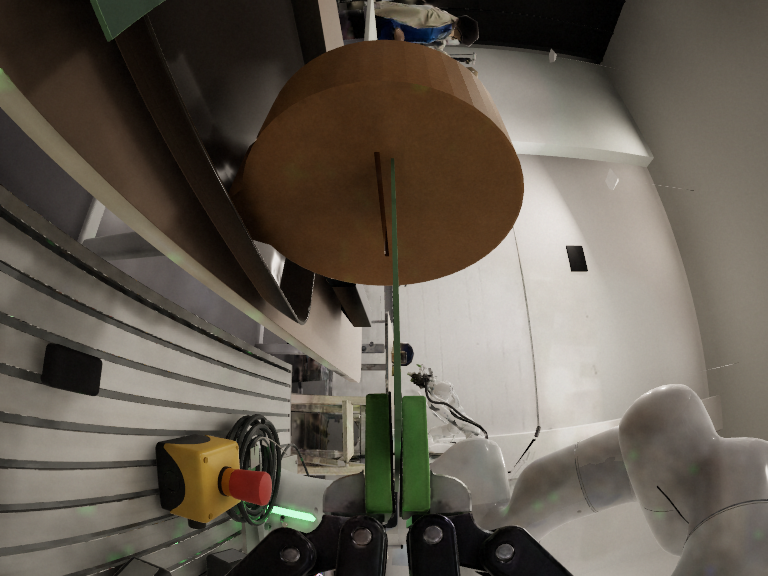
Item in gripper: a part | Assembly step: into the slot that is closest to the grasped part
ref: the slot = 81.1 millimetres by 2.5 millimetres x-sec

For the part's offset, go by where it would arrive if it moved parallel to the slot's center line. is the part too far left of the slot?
no
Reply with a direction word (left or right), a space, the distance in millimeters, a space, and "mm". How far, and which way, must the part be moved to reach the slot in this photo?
left 6 mm
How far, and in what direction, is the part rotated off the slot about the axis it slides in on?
2 degrees clockwise
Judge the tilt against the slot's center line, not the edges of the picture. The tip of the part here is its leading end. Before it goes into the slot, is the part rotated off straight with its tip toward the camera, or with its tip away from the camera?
It's rotated with its tip away from the camera.
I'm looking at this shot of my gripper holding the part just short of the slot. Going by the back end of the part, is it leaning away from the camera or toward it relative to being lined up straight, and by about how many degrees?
Toward the camera, 13°
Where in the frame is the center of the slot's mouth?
(382, 212)
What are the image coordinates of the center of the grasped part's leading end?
(393, 227)
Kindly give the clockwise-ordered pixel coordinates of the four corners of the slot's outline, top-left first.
(373, 152), (379, 151), (389, 256), (385, 256)
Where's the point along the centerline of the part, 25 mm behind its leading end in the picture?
(394, 259)
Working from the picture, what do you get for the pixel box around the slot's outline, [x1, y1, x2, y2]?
[373, 151, 389, 256]
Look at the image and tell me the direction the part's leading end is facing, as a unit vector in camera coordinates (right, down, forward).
[0.01, -0.72, 0.70]
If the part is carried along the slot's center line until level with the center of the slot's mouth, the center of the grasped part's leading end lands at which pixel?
(393, 212)
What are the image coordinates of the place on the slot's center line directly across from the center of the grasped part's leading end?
(382, 227)
